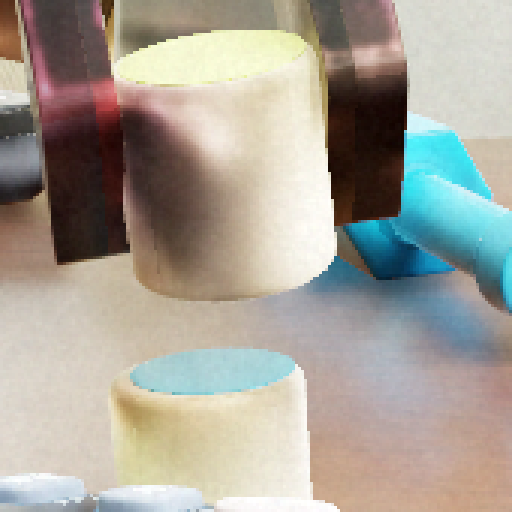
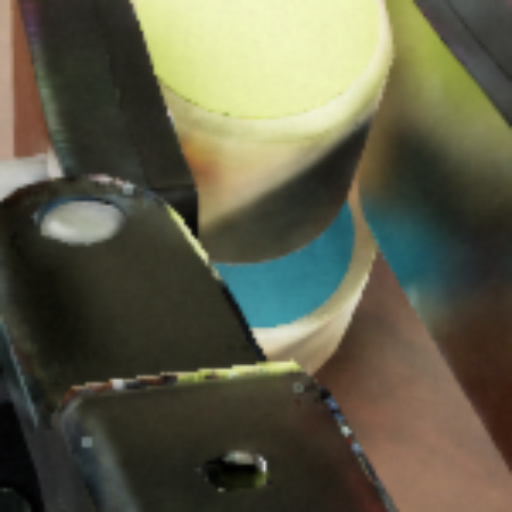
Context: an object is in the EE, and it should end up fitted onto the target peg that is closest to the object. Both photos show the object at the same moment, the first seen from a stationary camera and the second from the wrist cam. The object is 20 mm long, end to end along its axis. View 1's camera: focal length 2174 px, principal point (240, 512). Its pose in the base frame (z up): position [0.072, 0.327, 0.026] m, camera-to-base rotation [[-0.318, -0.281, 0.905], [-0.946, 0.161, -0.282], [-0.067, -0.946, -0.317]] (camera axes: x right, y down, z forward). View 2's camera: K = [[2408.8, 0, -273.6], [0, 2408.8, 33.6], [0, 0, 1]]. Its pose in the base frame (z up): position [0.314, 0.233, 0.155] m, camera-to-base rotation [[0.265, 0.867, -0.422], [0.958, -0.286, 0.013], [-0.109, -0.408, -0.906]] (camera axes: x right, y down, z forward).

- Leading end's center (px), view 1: (235, 267)
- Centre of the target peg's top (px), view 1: (205, 371)
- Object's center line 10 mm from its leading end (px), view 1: (222, 161)
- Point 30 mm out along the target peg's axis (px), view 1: (180, 42)
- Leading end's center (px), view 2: (225, 159)
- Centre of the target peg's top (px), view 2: (260, 217)
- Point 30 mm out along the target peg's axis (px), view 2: (302, 65)
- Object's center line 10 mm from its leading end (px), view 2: (241, 89)
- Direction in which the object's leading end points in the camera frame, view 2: [0.06, 0.54, 0.84]
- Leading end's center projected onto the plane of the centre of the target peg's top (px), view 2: (215, 204)
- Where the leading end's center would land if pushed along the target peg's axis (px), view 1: (242, 372)

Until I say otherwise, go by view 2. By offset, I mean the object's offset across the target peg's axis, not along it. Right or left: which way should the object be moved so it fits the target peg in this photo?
right

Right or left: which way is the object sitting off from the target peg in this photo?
left

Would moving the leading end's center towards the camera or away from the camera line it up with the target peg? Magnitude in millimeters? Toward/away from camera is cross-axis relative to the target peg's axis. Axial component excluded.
0.2 mm towards

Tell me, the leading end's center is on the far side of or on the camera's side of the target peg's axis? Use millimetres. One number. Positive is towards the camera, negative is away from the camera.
-0.2

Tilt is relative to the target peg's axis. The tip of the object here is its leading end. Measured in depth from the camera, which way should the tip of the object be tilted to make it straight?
Away from the camera

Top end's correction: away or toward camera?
toward
